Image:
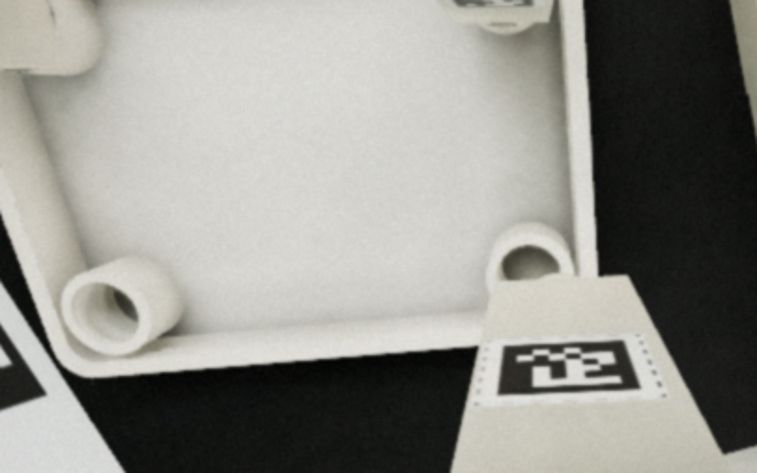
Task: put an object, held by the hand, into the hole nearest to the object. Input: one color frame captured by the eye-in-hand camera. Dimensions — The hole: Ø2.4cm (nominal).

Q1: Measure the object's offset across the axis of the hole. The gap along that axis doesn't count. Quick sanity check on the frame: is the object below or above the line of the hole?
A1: Above

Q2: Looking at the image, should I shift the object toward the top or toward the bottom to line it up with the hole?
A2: Shift it toward the bottom of the image.

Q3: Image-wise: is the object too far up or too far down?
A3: Too far up

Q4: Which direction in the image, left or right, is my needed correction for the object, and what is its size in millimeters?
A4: Left, 8.4 mm

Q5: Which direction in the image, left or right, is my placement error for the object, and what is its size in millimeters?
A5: Right, 8.4 mm
